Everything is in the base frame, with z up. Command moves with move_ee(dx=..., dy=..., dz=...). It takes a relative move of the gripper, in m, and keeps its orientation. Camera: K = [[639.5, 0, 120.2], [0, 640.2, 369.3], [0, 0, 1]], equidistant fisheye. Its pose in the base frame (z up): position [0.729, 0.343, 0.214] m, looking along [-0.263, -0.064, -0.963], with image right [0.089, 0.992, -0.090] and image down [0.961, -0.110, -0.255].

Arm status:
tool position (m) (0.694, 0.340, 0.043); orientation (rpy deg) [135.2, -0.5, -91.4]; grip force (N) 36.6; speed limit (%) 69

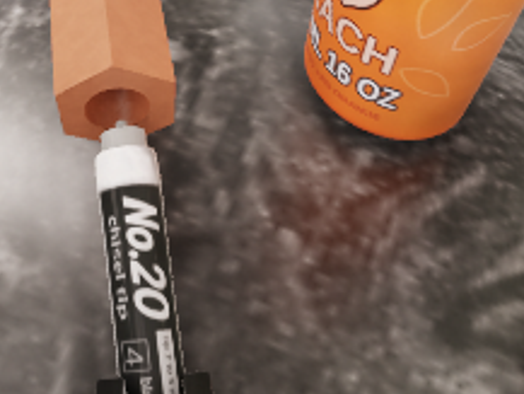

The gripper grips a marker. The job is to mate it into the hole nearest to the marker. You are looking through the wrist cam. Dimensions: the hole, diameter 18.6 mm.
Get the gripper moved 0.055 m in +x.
move_ee(dx=0.055, dy=0.000, dz=0.000)
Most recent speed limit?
69%
